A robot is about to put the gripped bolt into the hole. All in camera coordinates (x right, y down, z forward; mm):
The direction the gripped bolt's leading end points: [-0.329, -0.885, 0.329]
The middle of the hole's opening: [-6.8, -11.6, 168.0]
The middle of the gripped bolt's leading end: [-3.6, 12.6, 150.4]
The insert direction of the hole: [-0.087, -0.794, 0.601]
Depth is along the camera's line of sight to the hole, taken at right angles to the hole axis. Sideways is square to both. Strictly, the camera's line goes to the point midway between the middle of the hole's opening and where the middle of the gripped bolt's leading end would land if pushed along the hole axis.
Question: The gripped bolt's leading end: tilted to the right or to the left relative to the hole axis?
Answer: Left
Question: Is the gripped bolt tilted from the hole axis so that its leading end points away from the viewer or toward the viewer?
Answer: Toward
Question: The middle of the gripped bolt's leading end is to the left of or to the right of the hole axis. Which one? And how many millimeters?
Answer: Right, 0.6 mm
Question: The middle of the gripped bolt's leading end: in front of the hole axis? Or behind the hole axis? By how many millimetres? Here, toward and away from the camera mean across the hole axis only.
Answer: Behind, 0.6 mm
